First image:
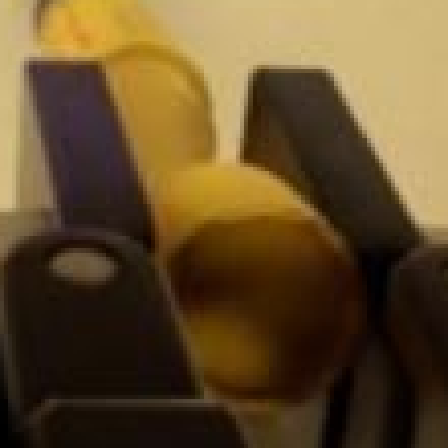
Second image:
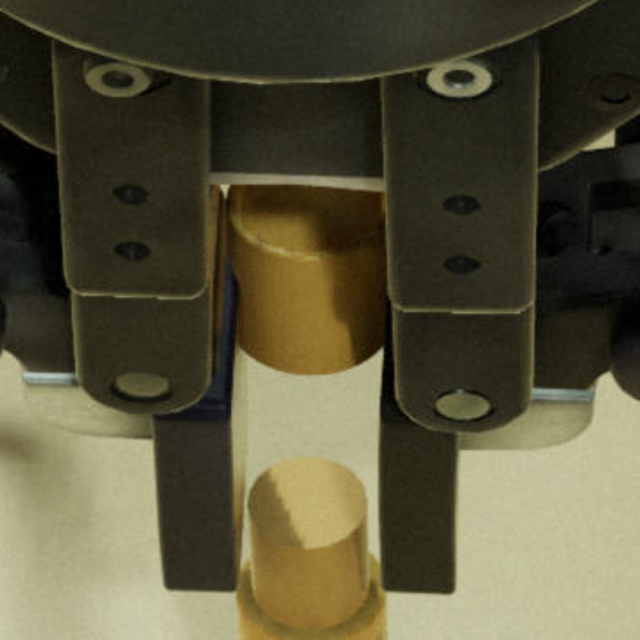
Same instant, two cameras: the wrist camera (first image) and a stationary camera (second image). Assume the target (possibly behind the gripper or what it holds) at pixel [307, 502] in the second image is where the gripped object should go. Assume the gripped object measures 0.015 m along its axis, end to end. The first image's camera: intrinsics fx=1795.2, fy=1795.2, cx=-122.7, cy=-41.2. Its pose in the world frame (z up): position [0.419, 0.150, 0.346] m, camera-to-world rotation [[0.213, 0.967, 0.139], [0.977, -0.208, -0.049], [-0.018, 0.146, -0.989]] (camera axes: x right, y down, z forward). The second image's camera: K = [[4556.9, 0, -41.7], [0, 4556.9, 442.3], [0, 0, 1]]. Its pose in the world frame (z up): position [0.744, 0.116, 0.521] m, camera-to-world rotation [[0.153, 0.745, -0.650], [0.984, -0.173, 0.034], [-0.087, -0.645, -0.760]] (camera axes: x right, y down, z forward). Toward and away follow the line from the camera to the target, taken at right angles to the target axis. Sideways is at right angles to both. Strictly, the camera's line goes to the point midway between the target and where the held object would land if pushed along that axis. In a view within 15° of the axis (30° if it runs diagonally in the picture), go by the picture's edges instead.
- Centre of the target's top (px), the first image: (156, 144)
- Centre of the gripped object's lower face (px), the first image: (220, 255)
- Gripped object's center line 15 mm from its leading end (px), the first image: (261, 308)
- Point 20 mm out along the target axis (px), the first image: (188, 203)
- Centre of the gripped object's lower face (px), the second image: (311, 318)
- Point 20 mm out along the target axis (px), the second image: (301, 366)
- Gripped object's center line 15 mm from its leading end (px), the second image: (311, 200)
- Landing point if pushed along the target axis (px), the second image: (319, 515)
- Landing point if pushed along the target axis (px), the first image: (169, 162)

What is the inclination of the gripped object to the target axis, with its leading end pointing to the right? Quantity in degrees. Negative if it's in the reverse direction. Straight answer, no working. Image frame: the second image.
-2

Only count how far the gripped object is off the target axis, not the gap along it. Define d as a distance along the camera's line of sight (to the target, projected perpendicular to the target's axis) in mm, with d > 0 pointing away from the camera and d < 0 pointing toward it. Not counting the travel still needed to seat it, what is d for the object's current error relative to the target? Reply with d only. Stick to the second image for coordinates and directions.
-1.8

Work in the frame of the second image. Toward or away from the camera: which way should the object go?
Away from the camera

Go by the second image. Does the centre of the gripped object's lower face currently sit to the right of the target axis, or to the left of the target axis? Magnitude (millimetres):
Right, 1.2 mm

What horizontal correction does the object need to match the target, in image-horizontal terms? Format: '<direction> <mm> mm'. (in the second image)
left 1.2 mm

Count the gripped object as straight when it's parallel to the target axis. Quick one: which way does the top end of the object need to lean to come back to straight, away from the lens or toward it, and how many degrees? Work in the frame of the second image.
Toward the lens, 3°

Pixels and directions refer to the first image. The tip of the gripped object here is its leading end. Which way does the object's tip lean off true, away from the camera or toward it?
Away

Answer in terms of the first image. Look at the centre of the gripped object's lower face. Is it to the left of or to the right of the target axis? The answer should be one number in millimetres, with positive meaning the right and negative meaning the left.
0.3
